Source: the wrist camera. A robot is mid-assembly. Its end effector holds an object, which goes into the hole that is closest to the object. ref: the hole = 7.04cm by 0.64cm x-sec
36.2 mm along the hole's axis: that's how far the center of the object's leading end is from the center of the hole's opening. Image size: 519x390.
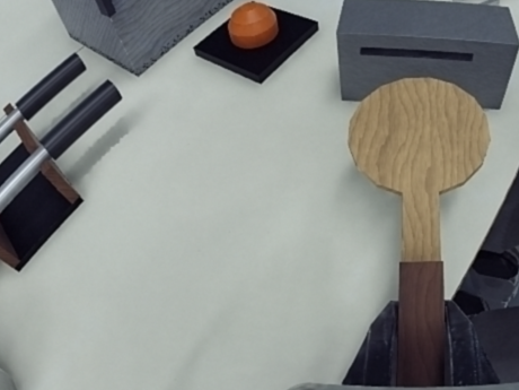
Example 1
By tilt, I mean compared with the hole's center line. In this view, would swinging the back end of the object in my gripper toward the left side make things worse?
No
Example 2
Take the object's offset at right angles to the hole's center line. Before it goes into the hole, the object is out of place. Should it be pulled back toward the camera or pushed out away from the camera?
Pushed out
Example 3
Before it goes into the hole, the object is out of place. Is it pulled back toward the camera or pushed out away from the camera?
Pulled back
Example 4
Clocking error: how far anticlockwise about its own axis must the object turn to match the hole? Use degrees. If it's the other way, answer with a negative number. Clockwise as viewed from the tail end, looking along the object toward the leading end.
-6
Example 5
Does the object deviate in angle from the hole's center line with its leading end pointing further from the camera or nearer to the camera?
Nearer
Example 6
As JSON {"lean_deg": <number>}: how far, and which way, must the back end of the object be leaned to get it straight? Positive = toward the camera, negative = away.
{"lean_deg": 4}
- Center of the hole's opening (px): (416, 53)
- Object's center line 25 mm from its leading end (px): (418, 117)
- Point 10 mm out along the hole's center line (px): (416, 64)
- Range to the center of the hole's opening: 25.7 cm
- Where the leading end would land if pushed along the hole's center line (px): (416, 38)
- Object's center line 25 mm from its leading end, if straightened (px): (417, 115)
